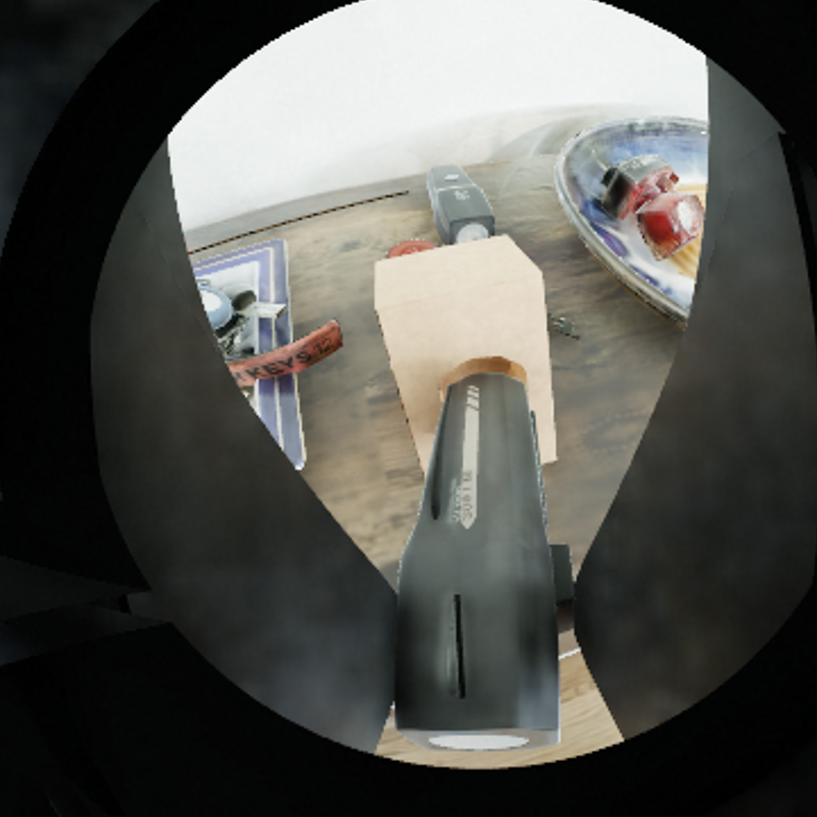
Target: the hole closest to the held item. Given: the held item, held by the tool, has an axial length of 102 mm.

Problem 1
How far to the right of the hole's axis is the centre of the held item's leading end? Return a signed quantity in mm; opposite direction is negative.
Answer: 0.6

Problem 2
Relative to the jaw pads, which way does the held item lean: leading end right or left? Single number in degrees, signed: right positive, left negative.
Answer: 4

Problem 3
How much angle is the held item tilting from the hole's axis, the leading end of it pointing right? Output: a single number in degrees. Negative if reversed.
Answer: 13

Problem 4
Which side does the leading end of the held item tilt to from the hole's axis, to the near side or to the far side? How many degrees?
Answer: near side, 1°

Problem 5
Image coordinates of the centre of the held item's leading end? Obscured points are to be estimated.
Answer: (487, 403)

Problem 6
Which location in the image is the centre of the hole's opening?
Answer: (483, 397)

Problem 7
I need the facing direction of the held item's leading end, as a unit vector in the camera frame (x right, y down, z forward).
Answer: [-0.01, -0.57, 0.82]

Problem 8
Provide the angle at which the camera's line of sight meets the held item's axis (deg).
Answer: 40°

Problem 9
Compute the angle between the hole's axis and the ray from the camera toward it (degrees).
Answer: 36°

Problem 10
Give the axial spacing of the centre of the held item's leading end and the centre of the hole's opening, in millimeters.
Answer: 4.8 mm

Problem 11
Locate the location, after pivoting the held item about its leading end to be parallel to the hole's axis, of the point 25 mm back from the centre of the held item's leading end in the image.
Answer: (505, 453)

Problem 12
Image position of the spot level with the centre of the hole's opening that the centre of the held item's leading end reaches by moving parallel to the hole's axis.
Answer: (484, 394)
